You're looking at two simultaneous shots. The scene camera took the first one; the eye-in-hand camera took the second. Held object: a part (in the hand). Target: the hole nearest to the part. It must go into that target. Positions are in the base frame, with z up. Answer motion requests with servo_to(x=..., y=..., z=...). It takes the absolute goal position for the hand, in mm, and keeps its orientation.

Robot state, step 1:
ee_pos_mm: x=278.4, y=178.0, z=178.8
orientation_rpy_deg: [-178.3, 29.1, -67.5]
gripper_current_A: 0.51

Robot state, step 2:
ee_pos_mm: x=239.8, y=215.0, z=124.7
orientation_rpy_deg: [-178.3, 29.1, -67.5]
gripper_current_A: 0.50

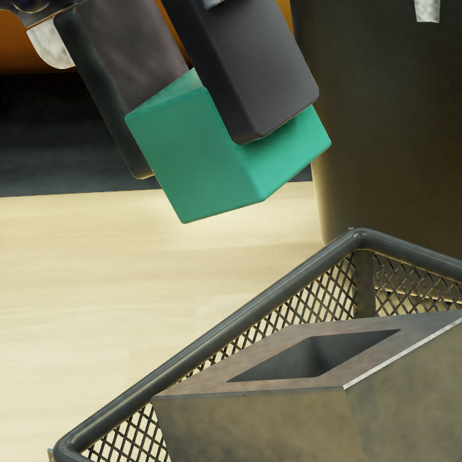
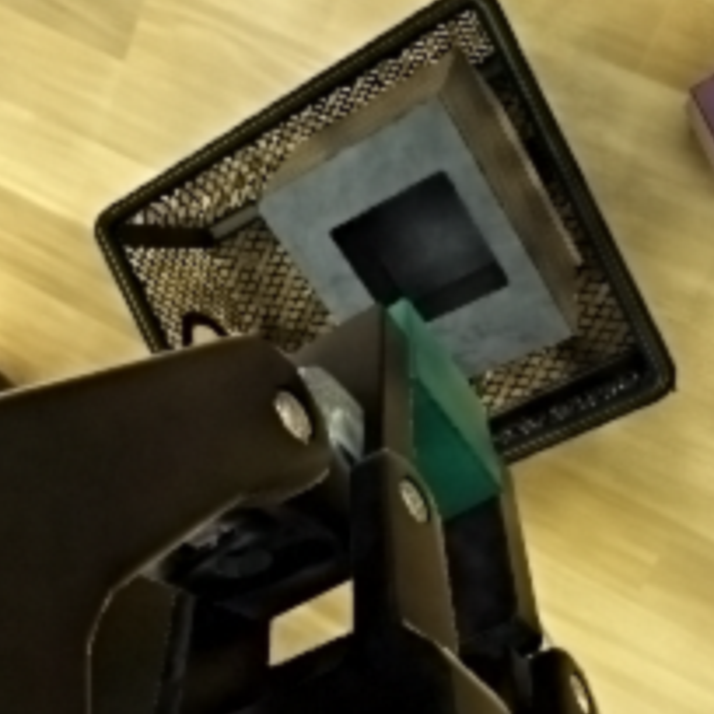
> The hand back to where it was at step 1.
servo_to(x=278.4, y=178.0, z=178.8)
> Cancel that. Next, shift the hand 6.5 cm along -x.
servo_to(x=174.8, y=215.0, z=124.7)
